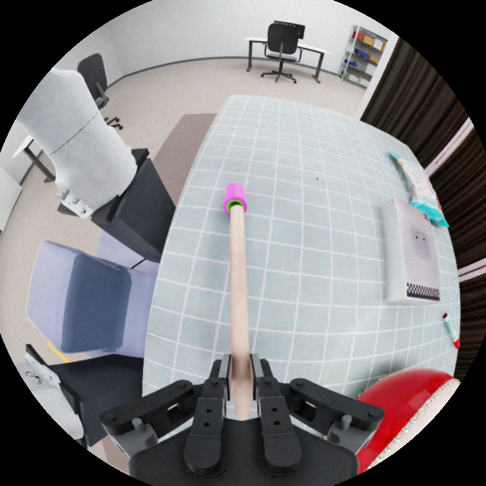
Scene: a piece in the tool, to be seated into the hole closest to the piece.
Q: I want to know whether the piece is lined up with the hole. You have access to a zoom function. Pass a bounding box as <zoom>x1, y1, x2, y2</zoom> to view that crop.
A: <zoom>200, 170, 300, 270</zoom>
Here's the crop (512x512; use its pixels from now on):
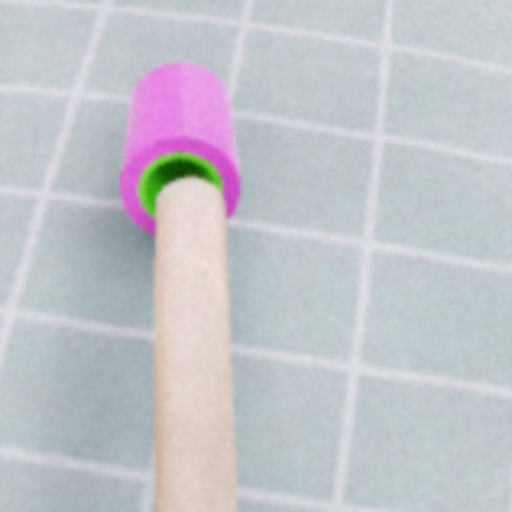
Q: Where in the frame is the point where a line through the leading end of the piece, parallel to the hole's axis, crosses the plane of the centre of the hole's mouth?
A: (189, 183)
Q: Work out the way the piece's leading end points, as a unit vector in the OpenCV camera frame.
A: [-0.03, -0.88, 0.48]
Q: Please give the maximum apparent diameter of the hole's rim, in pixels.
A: 71
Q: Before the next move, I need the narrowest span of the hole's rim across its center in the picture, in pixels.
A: 61
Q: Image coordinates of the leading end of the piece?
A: (190, 192)
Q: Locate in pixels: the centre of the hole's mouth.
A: (180, 190)
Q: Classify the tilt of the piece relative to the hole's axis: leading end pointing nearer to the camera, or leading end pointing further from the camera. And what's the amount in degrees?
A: 20.5 deg nearer
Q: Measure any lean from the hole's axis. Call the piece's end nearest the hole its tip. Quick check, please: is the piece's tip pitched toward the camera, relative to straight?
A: Yes
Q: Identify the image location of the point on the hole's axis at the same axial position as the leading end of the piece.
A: (180, 199)
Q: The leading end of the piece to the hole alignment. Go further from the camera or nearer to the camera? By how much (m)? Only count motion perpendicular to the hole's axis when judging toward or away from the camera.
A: 0.002 m further
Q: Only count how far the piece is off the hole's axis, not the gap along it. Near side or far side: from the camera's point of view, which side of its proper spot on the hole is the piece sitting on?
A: Near side
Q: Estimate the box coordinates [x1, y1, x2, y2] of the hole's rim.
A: [145, 159, 215, 220]
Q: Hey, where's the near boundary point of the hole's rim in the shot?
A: (179, 159)
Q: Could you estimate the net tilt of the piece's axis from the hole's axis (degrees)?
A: 20.5
